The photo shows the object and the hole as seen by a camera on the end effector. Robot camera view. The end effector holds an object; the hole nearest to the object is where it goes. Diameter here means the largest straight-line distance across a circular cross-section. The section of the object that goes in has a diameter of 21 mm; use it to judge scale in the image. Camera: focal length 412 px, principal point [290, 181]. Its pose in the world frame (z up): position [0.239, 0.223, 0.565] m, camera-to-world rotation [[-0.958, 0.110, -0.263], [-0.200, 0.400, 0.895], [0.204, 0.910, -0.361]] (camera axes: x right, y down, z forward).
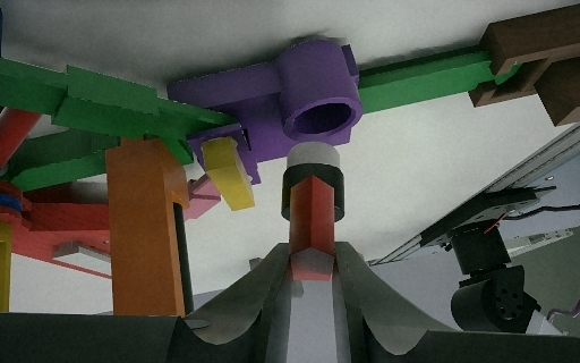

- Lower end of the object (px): [313, 153]
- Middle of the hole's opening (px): [323, 122]
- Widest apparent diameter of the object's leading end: 51 px
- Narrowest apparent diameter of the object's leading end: 25 px
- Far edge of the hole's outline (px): [326, 136]
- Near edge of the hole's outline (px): [319, 105]
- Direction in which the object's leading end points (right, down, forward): [0.04, -0.91, 0.42]
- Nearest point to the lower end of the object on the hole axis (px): [330, 149]
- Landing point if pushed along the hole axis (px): [306, 125]

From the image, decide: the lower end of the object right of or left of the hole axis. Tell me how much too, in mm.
Left, 7 mm

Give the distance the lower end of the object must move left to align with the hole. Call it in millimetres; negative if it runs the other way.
-7

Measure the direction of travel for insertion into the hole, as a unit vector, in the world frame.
[0.00, 0.00, -1.00]

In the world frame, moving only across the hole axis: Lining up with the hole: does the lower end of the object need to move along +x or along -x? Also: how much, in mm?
-x, 7 mm

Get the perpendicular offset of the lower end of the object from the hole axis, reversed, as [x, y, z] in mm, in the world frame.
[-6.7, -1.9, 0.0]

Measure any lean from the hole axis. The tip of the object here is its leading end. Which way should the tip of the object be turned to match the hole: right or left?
Left

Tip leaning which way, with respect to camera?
Away from the camera.

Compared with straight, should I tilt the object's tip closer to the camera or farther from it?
Closer to the camera.
